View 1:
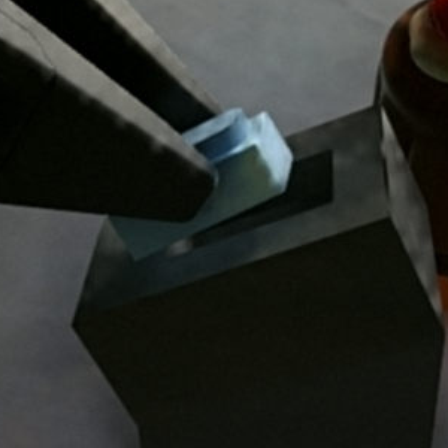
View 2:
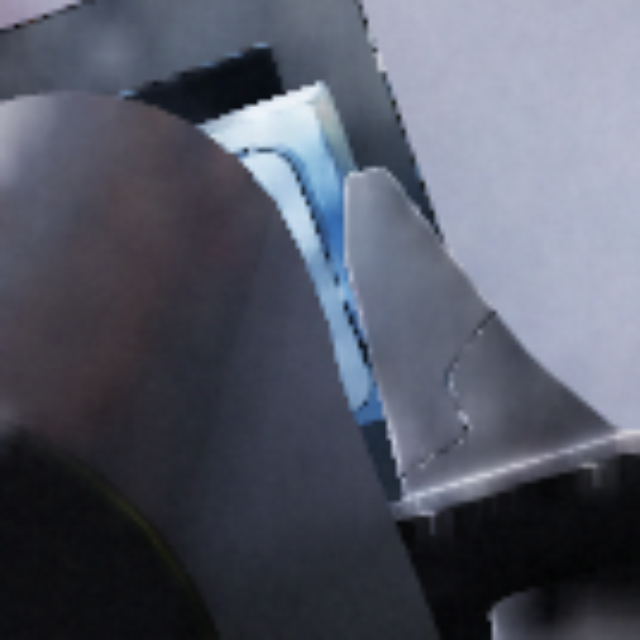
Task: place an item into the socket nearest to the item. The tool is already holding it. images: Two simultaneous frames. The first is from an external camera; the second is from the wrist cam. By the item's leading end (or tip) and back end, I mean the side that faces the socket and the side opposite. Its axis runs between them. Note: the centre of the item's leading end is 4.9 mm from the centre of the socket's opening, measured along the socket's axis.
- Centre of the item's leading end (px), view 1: [215, 207]
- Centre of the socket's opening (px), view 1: [250, 202]
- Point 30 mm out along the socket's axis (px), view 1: [181, 72]
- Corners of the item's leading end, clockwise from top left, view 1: [152, 222], [293, 154], [285, 191], [134, 262]
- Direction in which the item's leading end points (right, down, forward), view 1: [0.50, 0.83, 0.24]
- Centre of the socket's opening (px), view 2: [238, 228]
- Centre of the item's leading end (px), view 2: [304, 254]
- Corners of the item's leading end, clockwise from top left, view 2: [175, 132], [325, 81], [433, 376], [285, 423]
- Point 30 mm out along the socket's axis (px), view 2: [212, 250]
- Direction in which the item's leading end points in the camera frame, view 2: [0.11, -0.18, 0.98]
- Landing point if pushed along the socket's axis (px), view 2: [306, 251]
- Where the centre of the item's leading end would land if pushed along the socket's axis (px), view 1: [226, 227]
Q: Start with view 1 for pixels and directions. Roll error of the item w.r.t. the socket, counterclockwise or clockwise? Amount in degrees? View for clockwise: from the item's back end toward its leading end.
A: 0°
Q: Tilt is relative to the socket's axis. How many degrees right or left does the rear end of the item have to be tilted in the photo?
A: 3° right.
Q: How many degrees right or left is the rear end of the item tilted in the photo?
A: 3° left.
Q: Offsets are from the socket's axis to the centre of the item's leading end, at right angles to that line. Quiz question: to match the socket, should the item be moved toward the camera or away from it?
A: Away from it
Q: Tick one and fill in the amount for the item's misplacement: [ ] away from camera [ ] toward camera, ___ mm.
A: Toward camera, 4.0 mm
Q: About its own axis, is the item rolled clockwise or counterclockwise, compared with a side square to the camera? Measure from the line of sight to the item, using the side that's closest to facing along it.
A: Clockwise
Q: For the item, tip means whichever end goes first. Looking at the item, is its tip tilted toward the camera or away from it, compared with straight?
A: toward
